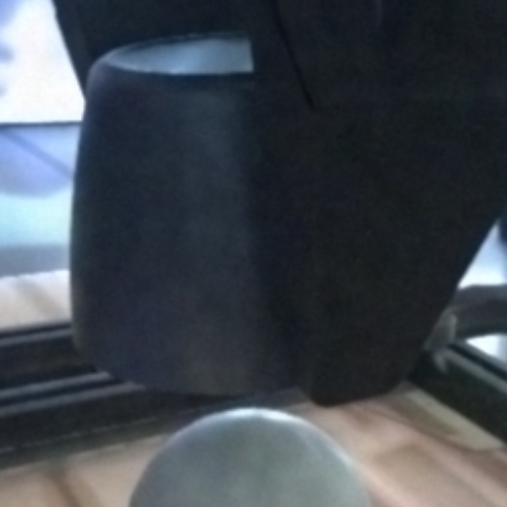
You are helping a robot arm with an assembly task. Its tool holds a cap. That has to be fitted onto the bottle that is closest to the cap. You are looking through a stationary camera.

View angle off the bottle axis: 64 degrees
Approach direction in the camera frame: [-0.08, 0.92, 0.39]

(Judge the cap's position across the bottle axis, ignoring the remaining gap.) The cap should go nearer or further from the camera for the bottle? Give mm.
Further, 2.8 mm.

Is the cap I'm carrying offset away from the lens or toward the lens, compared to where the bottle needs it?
It's offset toward the lens.
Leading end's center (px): (262, 311)

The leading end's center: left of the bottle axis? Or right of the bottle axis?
Right
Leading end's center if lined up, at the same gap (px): (254, 303)
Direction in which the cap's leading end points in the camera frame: [0.02, 0.90, 0.44]
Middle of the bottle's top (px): (252, 422)

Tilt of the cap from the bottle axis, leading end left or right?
Right

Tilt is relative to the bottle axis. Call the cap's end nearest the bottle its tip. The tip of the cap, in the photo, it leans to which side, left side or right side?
right
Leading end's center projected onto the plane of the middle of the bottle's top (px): (260, 432)

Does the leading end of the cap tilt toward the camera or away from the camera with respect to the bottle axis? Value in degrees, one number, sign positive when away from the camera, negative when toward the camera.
2

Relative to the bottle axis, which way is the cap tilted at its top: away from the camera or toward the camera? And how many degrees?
Toward, 2 degrees
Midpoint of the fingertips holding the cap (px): (271, 315)
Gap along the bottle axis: 16.7 mm
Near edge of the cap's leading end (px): (263, 395)
